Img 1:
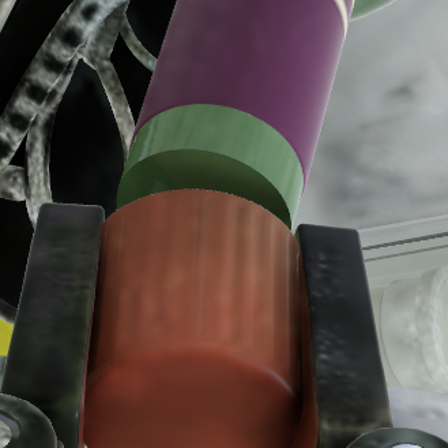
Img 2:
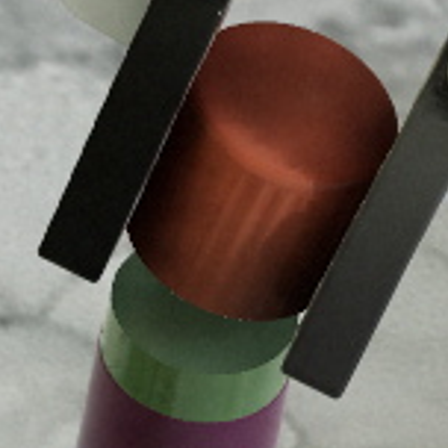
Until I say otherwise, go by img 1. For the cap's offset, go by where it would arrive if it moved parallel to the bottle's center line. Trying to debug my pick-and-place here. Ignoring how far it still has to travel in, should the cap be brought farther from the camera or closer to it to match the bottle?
Farther
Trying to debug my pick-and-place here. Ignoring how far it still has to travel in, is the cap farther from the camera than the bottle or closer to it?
Closer
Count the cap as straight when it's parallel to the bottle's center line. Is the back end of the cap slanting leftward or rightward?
It slants rightward.
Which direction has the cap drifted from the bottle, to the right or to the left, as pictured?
It has drifted to the right.
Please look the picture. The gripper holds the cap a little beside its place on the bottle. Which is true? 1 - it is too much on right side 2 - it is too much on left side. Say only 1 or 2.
1
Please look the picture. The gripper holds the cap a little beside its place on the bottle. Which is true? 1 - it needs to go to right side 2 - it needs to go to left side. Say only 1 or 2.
2
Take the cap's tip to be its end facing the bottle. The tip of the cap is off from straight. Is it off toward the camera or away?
away
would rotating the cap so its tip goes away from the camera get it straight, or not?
no
